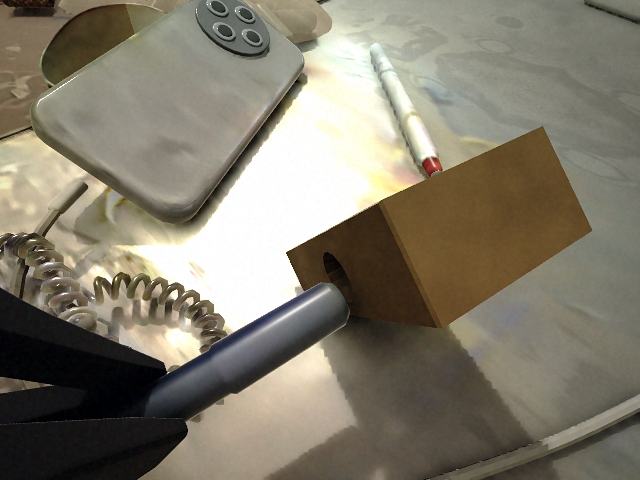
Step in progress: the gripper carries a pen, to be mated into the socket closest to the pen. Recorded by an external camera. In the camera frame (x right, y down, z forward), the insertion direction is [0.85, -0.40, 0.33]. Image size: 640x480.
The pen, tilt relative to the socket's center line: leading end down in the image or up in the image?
Up
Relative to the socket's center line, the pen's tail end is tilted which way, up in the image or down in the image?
Down
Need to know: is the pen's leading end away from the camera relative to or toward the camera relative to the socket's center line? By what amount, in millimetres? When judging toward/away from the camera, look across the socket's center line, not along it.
Toward, 0.6 mm
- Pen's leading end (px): [340, 299]
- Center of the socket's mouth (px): [337, 277]
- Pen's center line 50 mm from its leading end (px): [162, 406]
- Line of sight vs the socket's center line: 71.0 deg
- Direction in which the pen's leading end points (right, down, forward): [0.85, -0.45, 0.28]
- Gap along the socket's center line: 2.5 mm
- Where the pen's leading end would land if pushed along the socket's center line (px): [347, 295]
